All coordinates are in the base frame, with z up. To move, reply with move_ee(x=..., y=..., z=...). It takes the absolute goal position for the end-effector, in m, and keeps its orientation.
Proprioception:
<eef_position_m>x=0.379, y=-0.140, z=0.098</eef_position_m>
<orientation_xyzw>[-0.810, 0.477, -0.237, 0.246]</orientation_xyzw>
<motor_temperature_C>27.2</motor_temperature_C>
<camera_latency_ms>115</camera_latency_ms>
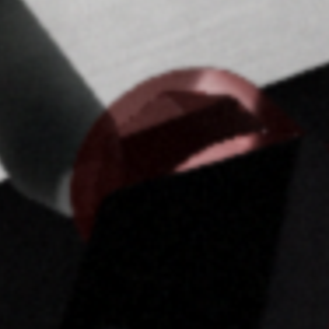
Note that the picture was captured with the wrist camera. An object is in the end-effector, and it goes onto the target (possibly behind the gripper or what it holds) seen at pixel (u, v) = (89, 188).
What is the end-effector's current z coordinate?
0.098

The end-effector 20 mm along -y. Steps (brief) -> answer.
Now at x=0.379, y=-0.140, z=0.098
Move by x=0.000, y=-0.020, z=0.000
x: 0.379 + 0.000 = 0.379
y: -0.140 - 0.020 = -0.160
z: 0.098 + 0.000 = 0.098
Answer: move_ee(x=0.379, y=-0.160, z=0.098)
